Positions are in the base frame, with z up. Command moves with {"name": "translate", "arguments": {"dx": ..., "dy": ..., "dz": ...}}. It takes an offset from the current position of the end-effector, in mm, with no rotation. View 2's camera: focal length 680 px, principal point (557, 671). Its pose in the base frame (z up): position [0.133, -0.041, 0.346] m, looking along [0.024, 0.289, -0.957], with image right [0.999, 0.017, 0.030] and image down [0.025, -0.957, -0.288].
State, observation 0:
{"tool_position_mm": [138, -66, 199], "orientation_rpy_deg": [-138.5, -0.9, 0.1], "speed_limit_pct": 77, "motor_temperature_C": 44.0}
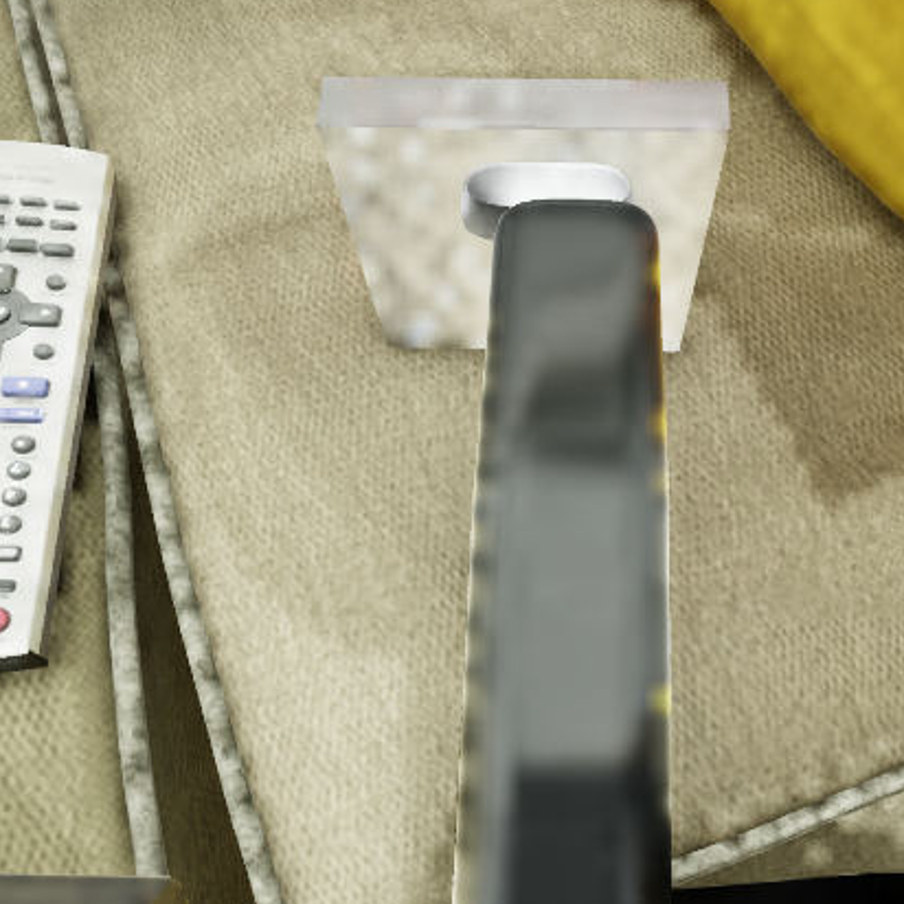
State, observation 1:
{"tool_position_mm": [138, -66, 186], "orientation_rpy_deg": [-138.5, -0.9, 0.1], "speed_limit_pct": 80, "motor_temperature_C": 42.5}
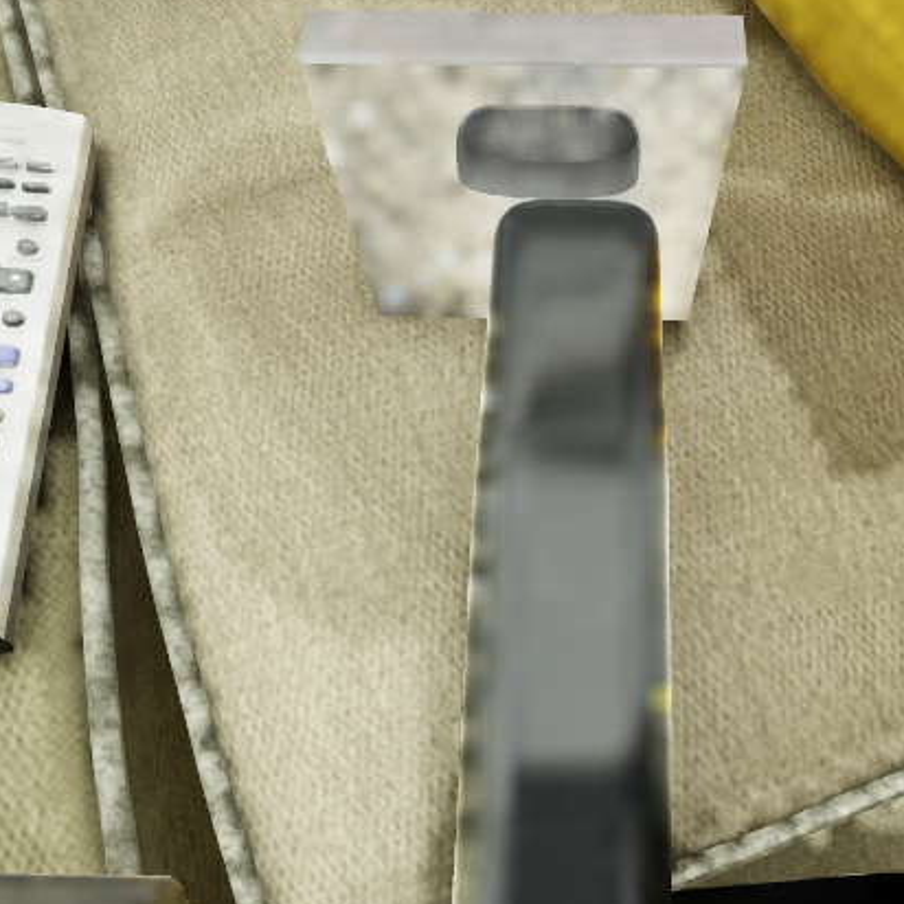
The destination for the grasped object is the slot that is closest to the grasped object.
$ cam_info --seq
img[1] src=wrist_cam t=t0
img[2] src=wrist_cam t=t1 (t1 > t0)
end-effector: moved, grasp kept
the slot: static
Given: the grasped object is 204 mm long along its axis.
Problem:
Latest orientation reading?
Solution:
[-138.5, -0.9, 0.1]
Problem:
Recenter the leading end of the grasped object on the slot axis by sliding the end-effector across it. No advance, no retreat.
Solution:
{"name": "translate", "arguments": {"dx": -8, "dy": 0, "dz": 15}}
